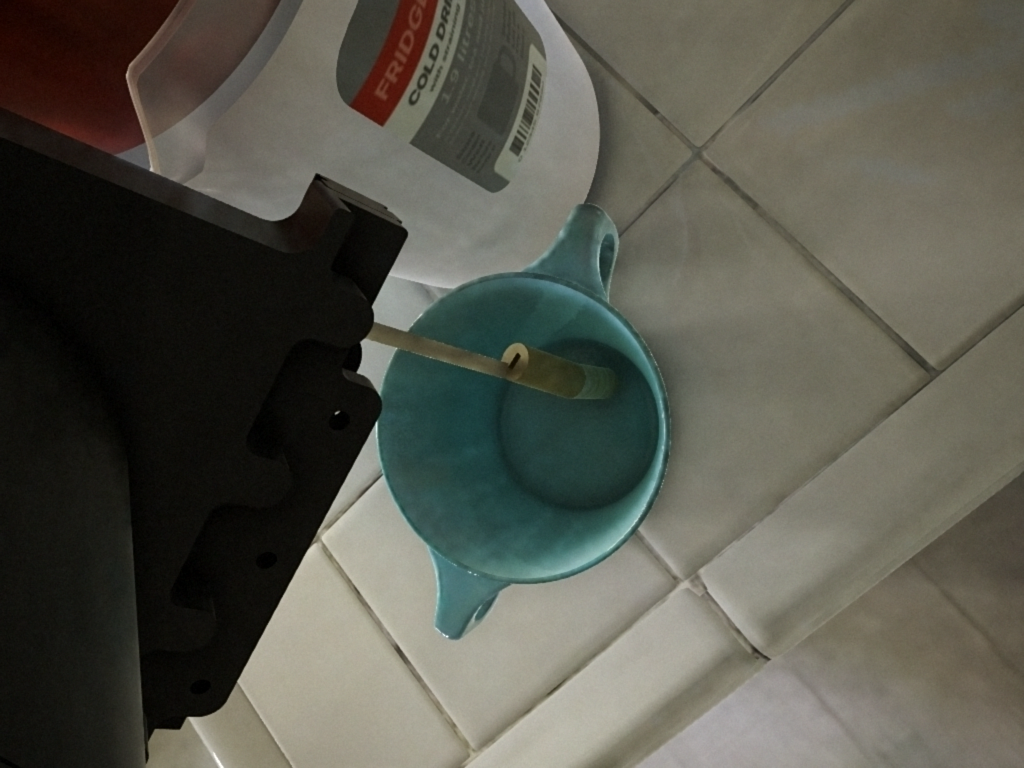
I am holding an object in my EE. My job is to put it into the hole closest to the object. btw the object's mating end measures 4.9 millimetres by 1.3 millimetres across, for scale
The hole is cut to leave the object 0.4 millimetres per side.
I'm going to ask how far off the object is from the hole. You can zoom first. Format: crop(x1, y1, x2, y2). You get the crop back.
crop(440, 330, 540, 430)
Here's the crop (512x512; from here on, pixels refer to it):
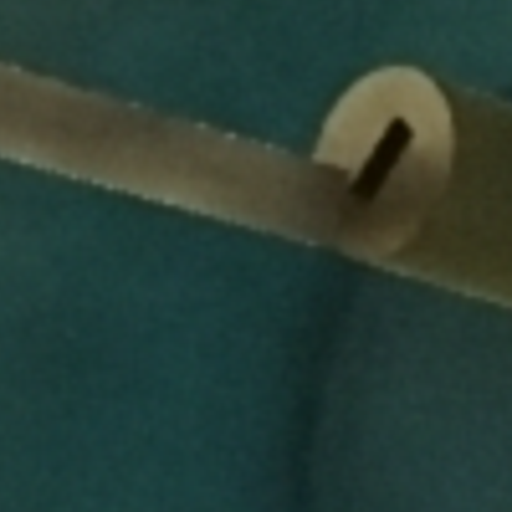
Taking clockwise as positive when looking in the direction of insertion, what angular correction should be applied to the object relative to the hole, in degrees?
22°
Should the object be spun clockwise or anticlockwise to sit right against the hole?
clockwise
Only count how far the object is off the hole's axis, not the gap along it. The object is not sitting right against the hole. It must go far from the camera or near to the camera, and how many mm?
Near to the camera, by 3 mm.
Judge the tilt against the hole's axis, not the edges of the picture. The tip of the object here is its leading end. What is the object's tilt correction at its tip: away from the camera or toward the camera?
The tip needs 2° toward the camera.
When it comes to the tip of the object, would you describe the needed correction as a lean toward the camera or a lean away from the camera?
Toward
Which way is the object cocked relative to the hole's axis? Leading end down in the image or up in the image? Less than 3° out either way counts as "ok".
ok
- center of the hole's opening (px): [380, 162]
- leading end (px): [332, 208]
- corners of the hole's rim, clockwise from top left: [396, 112], [416, 132], [365, 212], [346, 192]
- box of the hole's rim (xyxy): [346, 112, 416, 212]
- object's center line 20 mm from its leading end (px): [91, 136]
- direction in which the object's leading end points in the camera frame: [0.67, 0.19, 0.72]
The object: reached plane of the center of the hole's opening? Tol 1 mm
yes
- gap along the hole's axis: 0.000 m
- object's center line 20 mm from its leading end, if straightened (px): [84, 129]
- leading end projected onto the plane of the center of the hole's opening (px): [333, 208]
